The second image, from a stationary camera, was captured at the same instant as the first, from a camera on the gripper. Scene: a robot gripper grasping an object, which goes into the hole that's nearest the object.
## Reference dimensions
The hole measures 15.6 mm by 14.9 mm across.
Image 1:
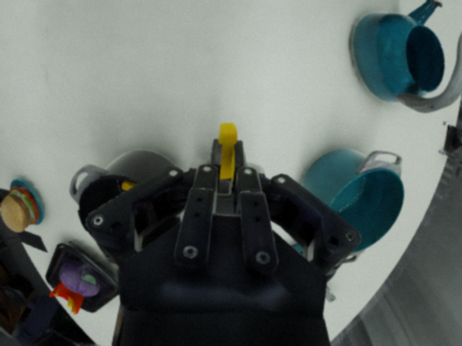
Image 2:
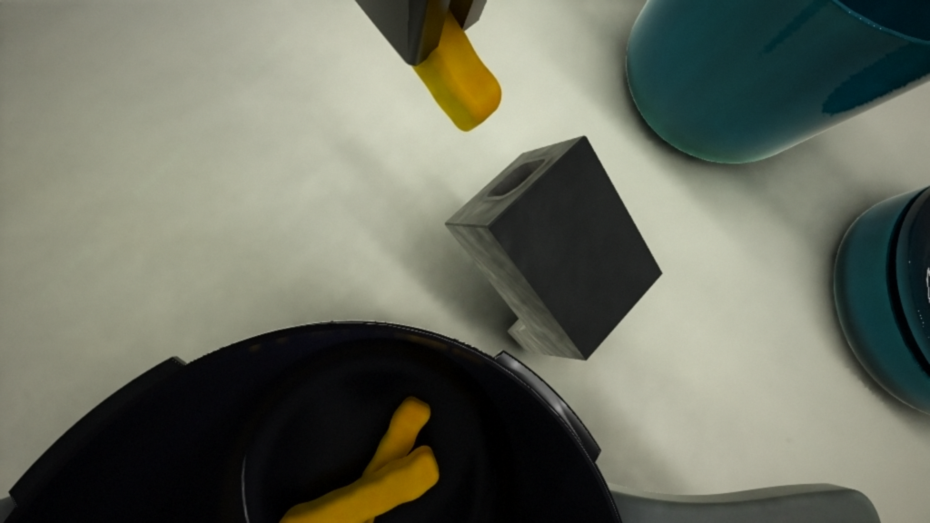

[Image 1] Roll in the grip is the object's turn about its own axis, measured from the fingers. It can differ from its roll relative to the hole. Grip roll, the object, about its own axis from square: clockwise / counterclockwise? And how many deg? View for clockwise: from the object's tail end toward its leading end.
8° counterclockwise
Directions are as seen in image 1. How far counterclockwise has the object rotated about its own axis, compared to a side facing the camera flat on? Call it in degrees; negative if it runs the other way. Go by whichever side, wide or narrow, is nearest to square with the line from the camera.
10
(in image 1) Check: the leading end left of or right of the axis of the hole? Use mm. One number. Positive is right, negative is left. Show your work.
Leading end at [223, 175], hole at [221, 187]
Gap along the axis ≈ 16.9 mm
Pushed straight in, it lands at [223, 187]
Its miss has a component of 1.9 px right
Scale that way ≈ 1.09 px/mm
Offset = 1.9 / 1.09 = 1.7 mm
Answer: 1.7
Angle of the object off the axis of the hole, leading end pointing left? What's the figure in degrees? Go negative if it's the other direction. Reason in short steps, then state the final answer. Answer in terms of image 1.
Leading end at [223, 175]
50 mm back along its center line: [227, 130]
If it were straight, that would be at [226, 128]
The difference has a component of 1.1 px right
At about 1.45 px/mm, that's 1.1 / 1.45 = 0.8 mm
Its tail end leans asin(0.8 / 50) = 1° that way, so its leading end points left
Answer: 1
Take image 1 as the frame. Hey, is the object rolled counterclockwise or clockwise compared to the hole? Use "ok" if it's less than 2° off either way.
Counterclockwise
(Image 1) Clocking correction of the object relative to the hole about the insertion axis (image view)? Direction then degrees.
CW 8 deg
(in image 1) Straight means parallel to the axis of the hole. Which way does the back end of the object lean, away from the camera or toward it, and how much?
Toward the camera, 2 degrees.
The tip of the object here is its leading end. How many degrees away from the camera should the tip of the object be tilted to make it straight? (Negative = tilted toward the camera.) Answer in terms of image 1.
-2°
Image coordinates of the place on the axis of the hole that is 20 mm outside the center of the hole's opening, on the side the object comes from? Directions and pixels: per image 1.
[221, 173]
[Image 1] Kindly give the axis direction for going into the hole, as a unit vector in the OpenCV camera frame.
[-0.07, 0.66, 0.75]
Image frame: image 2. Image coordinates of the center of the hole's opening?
[514, 178]
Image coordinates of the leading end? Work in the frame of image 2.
[483, 121]
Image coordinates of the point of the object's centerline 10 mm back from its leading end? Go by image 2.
[462, 86]
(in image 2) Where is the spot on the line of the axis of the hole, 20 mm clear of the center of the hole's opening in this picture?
[472, 115]
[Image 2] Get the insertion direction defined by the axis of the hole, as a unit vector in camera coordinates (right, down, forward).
[0.59, 0.73, 0.35]
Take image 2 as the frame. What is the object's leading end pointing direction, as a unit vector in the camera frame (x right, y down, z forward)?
[0.56, 0.74, 0.38]
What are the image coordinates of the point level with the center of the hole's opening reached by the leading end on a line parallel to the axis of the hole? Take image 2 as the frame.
[518, 174]
